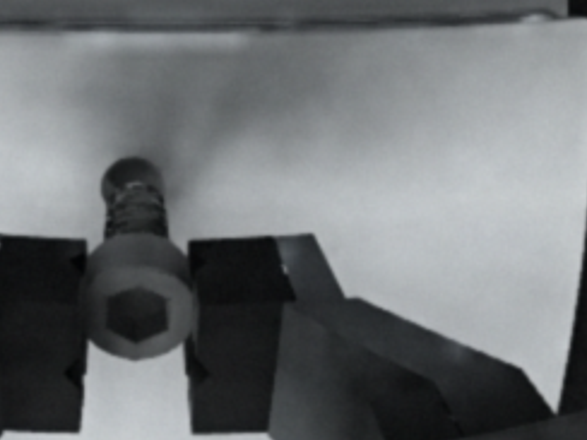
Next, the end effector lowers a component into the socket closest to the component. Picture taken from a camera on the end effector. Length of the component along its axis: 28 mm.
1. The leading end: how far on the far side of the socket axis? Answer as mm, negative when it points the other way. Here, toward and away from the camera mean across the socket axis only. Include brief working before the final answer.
Leading end at [136, 207], socket at [133, 187]
Gap along the axis ≈ 2.4 mm
Pushed straight in, it lands at [135, 202]
Its miss has a component of 15.1 px away from the camera
Scale that way ≈ 6.58 px/mm
Offset = 15.1 / 6.58 = 2.3 mm
=> 2.3
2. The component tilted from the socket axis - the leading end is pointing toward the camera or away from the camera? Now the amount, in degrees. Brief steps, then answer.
If it were straight, the component would be seen about 17° from end-on
It's seen about 25° from end-on
Its tail end leans 25 - 17 = 8° away from the camera, so its leading end points toward the camera
=> toward, 8°
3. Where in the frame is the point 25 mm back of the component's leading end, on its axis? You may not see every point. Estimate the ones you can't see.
[137, 299]
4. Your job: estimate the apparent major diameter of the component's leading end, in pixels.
60 px
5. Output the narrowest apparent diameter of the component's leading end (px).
52 px
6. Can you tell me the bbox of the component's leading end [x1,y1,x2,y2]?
[106, 180, 166, 233]
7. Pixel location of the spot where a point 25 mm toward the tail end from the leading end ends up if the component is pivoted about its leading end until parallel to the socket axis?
[140, 269]
